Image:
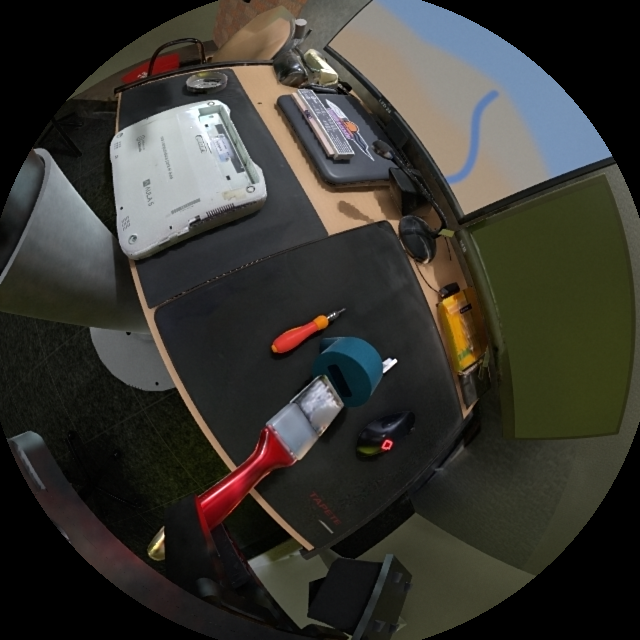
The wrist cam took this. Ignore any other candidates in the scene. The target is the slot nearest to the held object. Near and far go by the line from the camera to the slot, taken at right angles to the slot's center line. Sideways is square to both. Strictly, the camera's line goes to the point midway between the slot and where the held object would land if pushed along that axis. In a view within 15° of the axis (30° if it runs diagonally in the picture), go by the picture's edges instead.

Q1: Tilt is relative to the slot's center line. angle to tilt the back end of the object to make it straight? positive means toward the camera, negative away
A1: -2°

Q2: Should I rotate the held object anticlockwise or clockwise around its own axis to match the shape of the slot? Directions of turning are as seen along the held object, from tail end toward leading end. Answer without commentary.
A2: clockwise

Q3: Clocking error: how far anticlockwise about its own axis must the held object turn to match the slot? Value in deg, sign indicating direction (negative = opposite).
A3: -6

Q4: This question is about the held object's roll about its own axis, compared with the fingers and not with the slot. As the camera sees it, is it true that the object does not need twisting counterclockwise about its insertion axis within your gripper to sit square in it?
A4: Yes

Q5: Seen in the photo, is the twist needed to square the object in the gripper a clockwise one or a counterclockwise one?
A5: It's a clockwise twist.

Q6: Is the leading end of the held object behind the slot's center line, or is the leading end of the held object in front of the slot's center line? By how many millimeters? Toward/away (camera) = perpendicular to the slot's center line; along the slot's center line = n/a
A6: 9.7 mm in front

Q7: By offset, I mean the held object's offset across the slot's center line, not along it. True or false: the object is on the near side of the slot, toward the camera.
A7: True

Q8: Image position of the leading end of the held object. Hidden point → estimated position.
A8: (332, 390)

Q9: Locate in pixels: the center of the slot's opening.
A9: (339, 381)

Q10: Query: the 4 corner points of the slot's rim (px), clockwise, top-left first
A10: (326, 366), (336, 363), (353, 396), (342, 397)

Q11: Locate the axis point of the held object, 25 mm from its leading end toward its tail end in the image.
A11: (318, 406)

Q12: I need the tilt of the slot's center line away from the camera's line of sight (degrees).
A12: 46

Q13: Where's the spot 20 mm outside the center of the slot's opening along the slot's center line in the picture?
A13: (330, 392)

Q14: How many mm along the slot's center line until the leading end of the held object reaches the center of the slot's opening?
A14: 25.0 mm

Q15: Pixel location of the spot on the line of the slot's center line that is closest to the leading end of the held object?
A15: (327, 395)

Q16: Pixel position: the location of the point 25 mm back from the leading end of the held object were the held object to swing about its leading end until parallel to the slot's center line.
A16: (317, 406)
